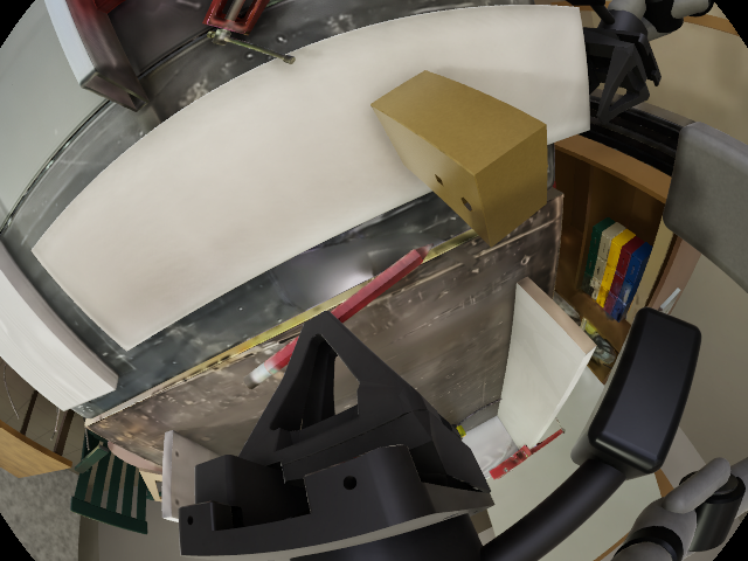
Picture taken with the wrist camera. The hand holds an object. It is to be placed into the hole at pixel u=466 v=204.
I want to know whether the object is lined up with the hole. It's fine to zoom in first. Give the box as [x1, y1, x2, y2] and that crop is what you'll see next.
[370, 160, 520, 310]
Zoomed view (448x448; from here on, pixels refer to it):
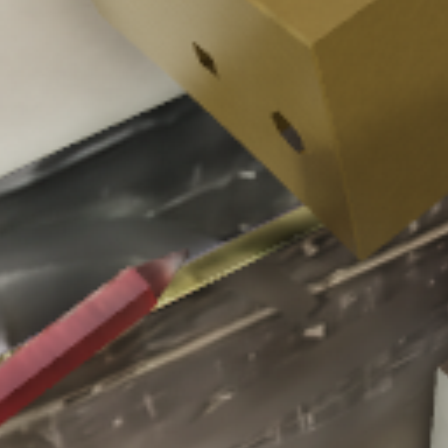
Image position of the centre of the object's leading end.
(189, 249)
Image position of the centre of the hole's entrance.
(288, 132)
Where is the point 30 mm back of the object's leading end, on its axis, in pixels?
(45, 360)
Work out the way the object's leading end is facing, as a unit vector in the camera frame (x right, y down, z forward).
[0.80, -0.60, 0.03]
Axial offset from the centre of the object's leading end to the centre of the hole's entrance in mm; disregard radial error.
23 mm
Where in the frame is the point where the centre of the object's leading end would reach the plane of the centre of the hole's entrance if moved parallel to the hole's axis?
(297, 169)
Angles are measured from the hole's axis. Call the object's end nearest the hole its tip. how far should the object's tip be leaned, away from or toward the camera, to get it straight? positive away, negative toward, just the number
-9°
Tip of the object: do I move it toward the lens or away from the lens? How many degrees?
Toward the lens, 9°
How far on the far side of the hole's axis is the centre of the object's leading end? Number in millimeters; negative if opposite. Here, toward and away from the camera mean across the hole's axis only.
10
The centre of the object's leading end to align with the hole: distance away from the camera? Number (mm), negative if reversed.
-10
